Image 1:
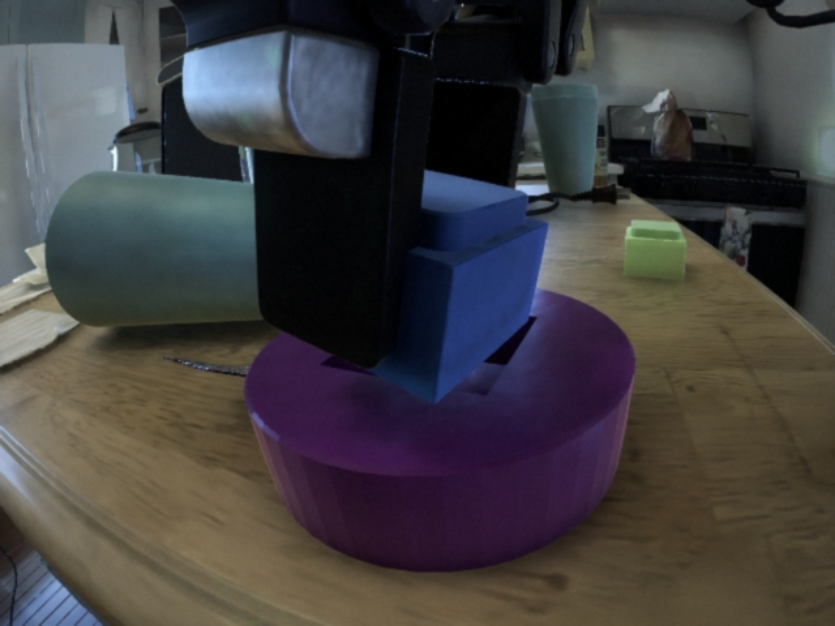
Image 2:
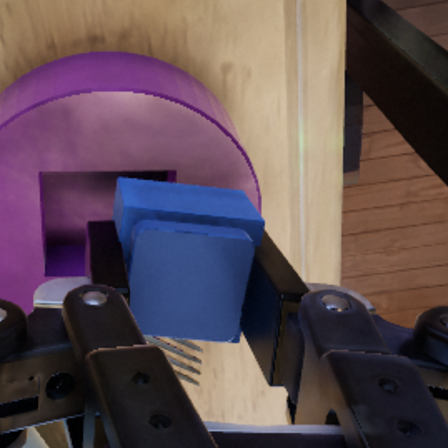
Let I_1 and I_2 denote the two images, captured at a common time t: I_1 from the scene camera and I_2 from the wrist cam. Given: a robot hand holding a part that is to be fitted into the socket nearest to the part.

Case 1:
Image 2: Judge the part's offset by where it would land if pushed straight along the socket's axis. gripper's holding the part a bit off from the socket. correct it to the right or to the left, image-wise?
to the left
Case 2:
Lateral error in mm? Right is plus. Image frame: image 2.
16.3 mm
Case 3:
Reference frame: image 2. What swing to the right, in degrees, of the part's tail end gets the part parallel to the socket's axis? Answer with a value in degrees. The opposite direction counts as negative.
-2.8
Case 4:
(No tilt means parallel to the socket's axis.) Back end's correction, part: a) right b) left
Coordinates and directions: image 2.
b
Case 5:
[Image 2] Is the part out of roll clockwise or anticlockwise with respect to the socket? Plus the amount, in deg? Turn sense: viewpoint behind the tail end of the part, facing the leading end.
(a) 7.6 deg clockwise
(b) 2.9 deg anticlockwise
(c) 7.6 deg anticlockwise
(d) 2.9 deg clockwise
a
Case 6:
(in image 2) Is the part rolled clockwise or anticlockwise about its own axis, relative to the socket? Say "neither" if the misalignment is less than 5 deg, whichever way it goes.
clockwise
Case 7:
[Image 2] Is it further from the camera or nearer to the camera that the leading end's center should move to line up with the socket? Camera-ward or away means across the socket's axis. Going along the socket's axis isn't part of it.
further
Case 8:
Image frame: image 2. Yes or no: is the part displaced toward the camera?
Yes
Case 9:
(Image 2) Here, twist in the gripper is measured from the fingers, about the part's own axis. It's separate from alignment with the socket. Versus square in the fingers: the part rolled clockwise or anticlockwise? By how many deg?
clockwise, 5.3 deg
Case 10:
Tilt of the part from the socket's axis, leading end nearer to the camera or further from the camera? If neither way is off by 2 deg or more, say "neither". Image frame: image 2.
further
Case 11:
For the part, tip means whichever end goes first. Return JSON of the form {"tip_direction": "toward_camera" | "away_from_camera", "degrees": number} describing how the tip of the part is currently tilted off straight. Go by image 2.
{"tip_direction": "away_from_camera", "degrees": 12.5}
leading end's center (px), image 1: (408, 321)
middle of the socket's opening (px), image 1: (436, 339)
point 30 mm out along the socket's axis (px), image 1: (423, 200)
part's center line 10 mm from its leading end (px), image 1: (413, 267)
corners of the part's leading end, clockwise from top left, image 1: (276, 320), (392, 270), (528, 320), (436, 406)
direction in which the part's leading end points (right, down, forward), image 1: [-0.09, 0.88, 0.46]
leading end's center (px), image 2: (171, 241)
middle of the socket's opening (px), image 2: (106, 226)
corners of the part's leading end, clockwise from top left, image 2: (117, 176), (244, 189), (221, 302), (101, 290)
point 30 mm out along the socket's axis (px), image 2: (112, 303)
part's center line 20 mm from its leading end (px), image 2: (184, 279)
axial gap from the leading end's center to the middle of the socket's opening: 11.1 mm
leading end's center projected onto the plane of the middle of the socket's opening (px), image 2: (165, 215)
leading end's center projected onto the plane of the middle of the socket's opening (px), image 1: (415, 377)
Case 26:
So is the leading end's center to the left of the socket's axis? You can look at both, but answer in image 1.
yes
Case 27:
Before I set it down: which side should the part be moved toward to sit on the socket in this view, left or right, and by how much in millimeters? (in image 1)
Right, 4.9 millimeters
